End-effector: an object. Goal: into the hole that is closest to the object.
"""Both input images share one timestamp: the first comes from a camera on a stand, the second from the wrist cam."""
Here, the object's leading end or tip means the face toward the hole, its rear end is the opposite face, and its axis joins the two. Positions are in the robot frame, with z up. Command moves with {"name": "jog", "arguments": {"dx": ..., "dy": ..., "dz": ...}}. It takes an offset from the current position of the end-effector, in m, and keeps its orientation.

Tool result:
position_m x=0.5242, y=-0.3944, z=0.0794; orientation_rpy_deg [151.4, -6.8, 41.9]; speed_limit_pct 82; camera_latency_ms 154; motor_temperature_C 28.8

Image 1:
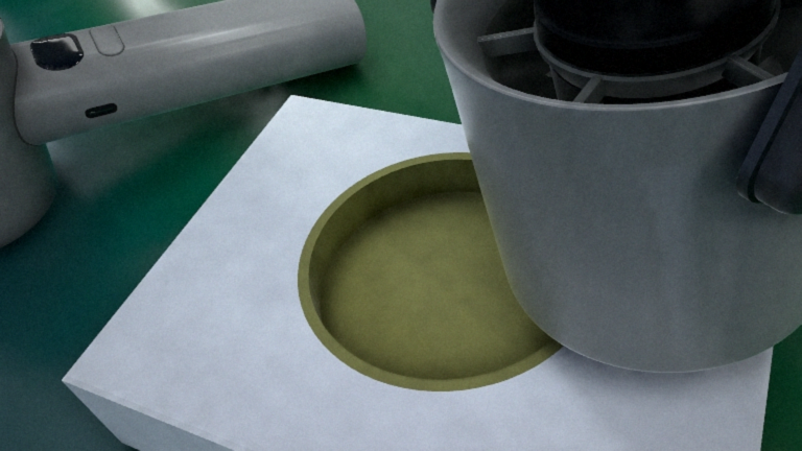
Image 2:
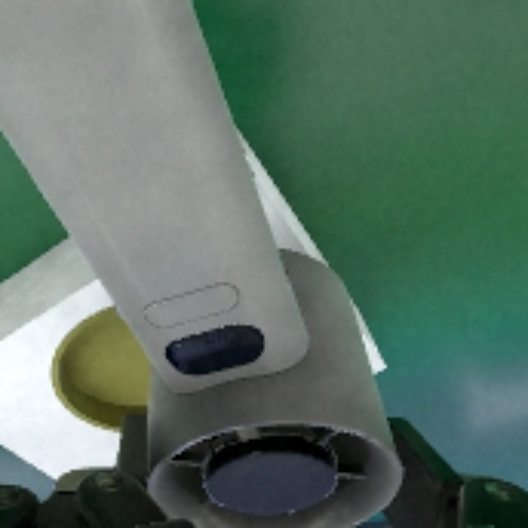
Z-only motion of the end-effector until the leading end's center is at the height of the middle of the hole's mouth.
{"name": "jog", "arguments": {"dx": 0.0000, "dy": 0.0000, "dz": -0.0089}}
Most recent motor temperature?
28.8 C
